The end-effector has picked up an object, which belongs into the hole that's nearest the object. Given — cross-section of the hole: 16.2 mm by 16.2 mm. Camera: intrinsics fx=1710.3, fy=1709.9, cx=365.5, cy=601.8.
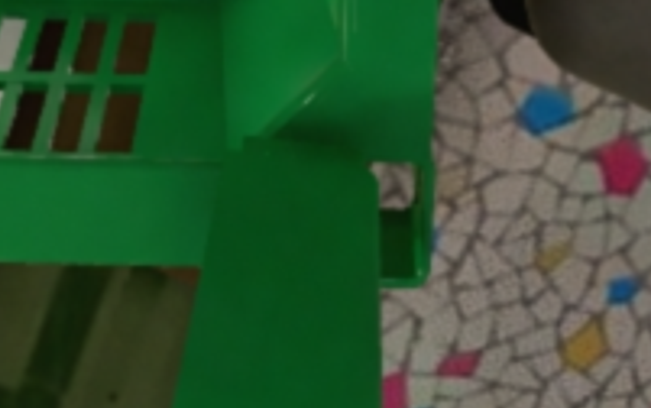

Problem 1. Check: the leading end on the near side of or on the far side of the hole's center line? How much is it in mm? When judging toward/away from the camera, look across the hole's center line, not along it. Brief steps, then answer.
Leading end at x=299, y=200, hole at x=361, y=221
Gap along the axis ≈ 2.4 mm
Pushed straight in, it lands at x=299, y=193
Its miss has a component of 26.4 px to the near side
Scale that way ≈ 7.27 px/mm
Offset = 26.4 / 7.27 = 3.6 mm
Answer: 3.6 mm to the near side
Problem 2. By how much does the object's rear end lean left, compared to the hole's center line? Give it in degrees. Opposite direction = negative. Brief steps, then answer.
Leading end at x=299, y=200
50 mm back along its center line: x=283, y=368
If it were straight, that would be at x=288, y=372
The difference has a component of 4.8 px left
At about 9.49 px/mm, that's 4.8 / 9.49 = 0.5 mm
Its rear end leans asin(0.5 / 50) = 1° that way, so its leading end points right
Answer: 1
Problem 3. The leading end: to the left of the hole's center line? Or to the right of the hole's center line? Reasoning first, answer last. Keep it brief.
Leading end at x=299, y=200, hole at x=361, y=221
Gap along the axis ≈ 2.4 mm
Pushed straight in, it lands at x=299, y=193
Its miss has a component of 62.5 px left
Scale that way ≈ 7.6 px/mm
Offset = 62.5 / 7.6 = 8.2 mm
Answer: left
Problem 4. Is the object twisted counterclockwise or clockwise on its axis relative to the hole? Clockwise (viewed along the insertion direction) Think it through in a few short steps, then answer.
Across its leading end, its midline runs from x=239, y=193 to x=358, y=207
Matched to the hole, that would run from x=239, y=198 to x=359, y=202
So it's rolled about 5° clockwise
Answer: clockwise
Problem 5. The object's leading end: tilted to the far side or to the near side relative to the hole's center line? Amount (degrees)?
1° to the far side
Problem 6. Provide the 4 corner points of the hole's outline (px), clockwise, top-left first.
x=300, y=160, x=425, y=163, x=419, y=279, x=299, y=276
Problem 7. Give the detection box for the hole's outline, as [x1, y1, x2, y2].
[299, 160, 425, 279]
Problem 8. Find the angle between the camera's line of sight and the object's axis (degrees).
20
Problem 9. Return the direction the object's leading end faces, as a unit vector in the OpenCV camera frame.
[0.00, -0.55, 0.83]
